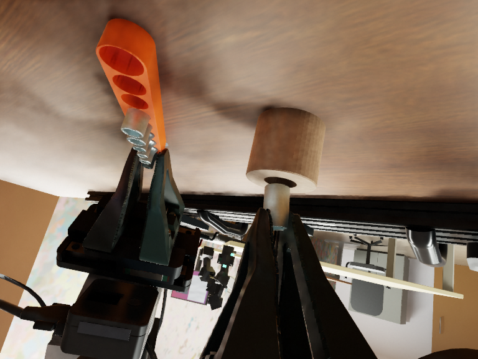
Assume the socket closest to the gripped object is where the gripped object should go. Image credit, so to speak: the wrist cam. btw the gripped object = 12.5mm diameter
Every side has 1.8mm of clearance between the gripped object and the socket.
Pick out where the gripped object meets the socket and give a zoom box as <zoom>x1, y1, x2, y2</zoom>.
<zoom>220, 170, 320, 270</zoom>
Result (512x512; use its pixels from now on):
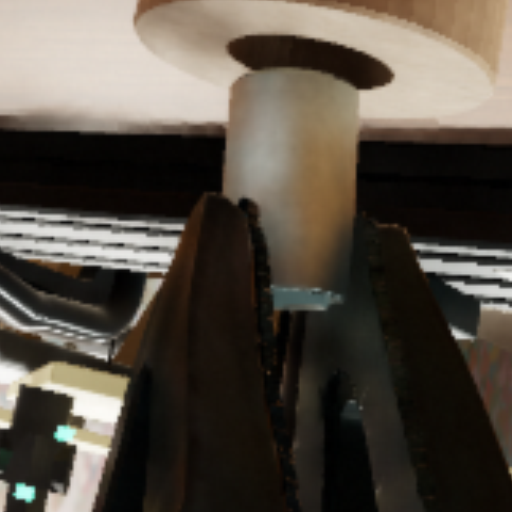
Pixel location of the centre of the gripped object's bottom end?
(294, 87)
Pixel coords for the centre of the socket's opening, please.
(309, 63)
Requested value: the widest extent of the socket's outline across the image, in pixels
170
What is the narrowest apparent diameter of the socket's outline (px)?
48
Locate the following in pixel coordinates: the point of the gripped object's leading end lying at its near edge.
(297, 66)
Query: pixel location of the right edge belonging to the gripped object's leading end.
(359, 92)
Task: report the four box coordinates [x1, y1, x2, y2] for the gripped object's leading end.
[230, 66, 359, 106]
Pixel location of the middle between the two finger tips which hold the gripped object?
(283, 242)
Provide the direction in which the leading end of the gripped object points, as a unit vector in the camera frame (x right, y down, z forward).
[0.10, -0.94, 0.32]
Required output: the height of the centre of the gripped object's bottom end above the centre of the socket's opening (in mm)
2.0
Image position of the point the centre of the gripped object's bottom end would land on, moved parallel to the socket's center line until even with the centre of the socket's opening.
(298, 67)
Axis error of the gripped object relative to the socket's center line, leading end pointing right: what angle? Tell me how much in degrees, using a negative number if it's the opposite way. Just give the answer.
-7
